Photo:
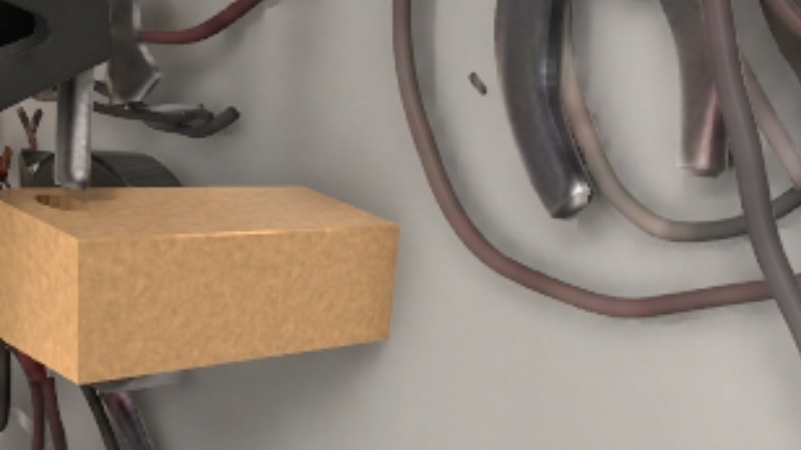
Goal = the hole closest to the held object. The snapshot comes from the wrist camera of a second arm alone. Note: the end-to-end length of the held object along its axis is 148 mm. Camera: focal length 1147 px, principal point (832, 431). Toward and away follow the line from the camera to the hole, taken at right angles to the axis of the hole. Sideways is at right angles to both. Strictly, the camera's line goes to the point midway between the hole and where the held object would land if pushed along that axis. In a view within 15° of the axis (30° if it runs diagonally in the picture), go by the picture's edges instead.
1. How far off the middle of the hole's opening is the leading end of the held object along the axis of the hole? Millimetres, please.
2.3 mm
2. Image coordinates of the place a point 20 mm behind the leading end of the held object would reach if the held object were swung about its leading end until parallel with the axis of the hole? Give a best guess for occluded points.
(70, 106)
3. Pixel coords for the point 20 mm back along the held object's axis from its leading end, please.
(74, 106)
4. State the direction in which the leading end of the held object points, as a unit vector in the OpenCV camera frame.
[-0.24, 0.93, 0.29]
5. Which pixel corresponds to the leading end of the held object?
(70, 190)
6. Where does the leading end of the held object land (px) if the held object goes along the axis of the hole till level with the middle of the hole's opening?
(70, 200)
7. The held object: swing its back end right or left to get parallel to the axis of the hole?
Left
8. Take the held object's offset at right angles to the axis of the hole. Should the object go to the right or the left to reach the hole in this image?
The left
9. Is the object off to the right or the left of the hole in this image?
The right
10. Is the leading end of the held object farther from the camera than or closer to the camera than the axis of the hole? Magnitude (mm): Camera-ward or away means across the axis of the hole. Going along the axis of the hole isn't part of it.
Unclear from this view: somewhere between 1.0 mm closer and 10.0 mm farther. A closer look or another angle would help.
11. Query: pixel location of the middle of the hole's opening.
(62, 202)
